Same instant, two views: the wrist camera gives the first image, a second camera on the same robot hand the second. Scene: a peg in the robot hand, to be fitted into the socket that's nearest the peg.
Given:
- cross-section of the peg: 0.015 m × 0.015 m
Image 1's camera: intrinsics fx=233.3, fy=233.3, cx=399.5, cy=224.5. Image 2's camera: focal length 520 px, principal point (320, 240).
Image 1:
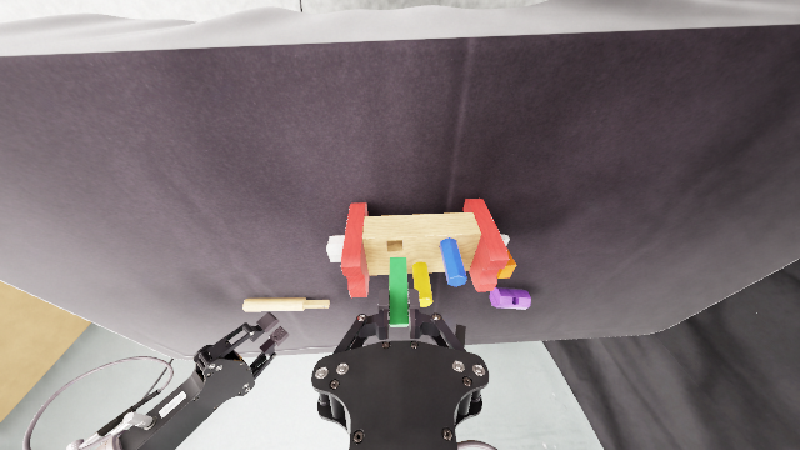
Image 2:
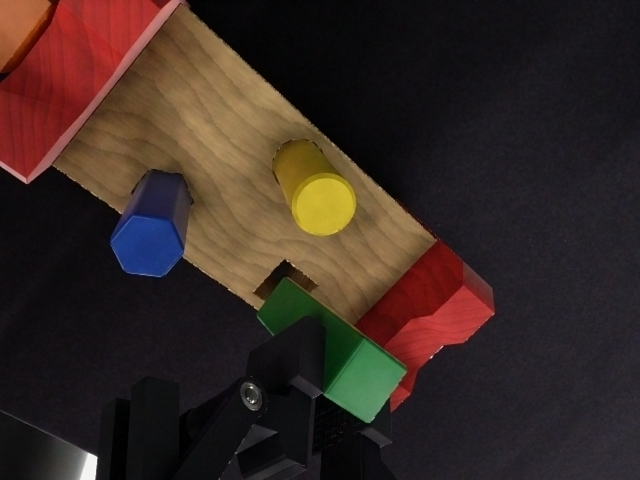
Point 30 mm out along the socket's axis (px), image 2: (298, 336)
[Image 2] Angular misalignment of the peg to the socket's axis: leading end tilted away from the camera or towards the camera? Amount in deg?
8° away
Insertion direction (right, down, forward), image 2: [-0.18, -0.37, 0.91]
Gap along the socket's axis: 15.9 mm
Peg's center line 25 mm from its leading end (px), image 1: (398, 288)
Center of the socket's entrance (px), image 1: (394, 246)
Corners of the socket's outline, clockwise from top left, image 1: (386, 241), (403, 240), (403, 251), (387, 251)
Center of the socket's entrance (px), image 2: (286, 288)
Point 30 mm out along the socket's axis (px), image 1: (396, 273)
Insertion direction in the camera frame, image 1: [-0.04, -0.69, 0.72]
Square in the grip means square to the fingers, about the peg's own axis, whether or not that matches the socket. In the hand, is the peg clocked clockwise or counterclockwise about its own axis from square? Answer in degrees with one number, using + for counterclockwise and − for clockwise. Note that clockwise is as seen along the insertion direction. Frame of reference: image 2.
+2
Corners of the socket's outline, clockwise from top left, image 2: (284, 259), (318, 285), (287, 317), (253, 292)
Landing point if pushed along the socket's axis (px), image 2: (281, 284)
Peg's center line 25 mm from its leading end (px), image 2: (317, 335)
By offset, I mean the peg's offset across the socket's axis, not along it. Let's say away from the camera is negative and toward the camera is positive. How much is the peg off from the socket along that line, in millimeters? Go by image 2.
+2.1 mm
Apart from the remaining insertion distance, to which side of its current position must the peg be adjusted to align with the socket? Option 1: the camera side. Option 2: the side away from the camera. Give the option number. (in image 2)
2
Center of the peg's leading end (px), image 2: (287, 307)
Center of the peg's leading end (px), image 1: (398, 260)
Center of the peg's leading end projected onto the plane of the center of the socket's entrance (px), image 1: (397, 246)
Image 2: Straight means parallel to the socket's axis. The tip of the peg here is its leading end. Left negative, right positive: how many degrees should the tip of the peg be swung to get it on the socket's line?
14°
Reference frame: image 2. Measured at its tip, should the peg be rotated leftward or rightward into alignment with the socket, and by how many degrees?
Rightward, 14°
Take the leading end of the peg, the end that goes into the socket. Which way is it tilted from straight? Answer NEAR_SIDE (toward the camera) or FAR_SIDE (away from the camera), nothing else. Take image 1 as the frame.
NEAR_SIDE
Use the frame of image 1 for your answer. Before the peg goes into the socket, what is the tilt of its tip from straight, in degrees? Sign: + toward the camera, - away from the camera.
+16°
